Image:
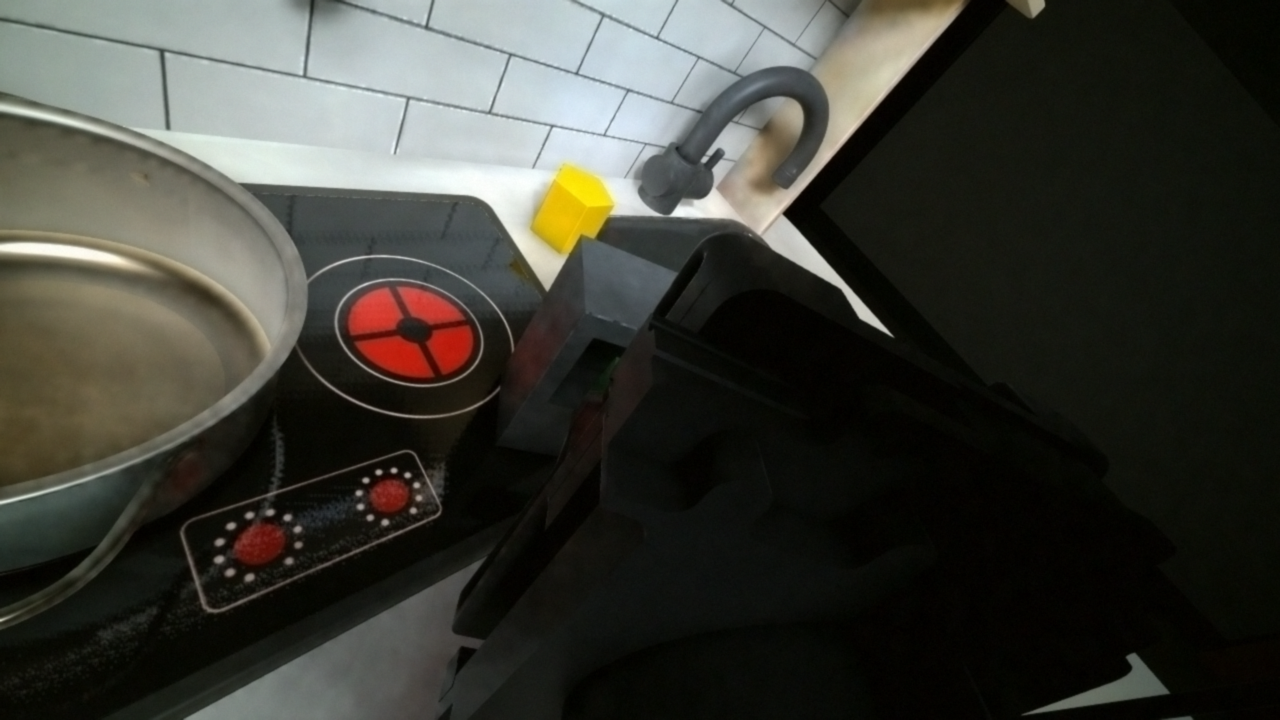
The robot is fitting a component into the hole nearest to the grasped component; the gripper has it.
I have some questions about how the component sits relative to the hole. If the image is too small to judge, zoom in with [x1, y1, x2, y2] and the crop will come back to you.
[530, 230, 780, 480]
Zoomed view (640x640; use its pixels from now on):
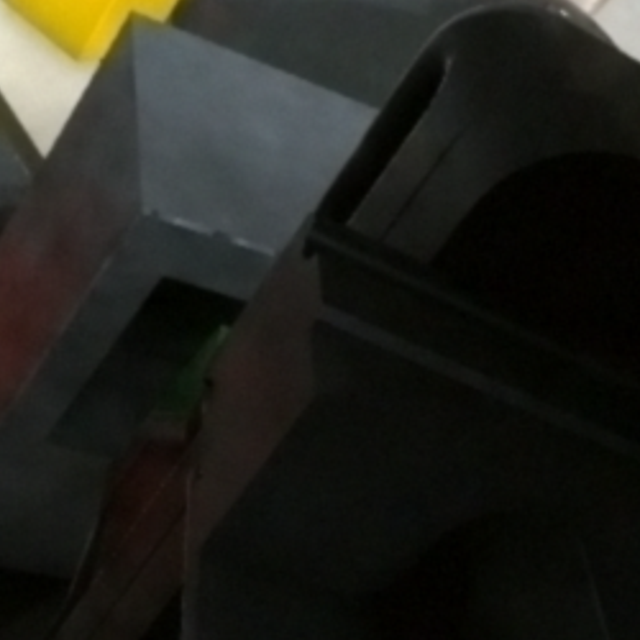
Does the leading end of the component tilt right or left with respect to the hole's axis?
Right
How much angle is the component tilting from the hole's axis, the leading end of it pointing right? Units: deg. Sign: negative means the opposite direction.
11
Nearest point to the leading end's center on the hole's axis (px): [189, 427]
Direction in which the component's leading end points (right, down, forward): [0.09, -0.76, 0.65]
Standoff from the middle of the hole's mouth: 7 mm
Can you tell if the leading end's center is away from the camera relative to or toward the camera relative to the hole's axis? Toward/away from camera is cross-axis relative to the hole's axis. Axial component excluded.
Away
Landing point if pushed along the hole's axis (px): [240, 394]
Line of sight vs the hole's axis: 53°
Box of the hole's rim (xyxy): [41, 275, 341, 480]
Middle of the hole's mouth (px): [186, 388]
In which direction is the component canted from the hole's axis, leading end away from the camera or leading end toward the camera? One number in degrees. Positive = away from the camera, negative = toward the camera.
1
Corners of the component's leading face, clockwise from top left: [220, 323], [396, 395], [264, 523], [107, 466]
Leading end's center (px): [244, 433]
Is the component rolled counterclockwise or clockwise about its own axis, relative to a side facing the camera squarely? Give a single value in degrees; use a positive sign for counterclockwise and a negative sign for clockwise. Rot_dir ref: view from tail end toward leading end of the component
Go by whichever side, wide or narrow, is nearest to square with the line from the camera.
-22
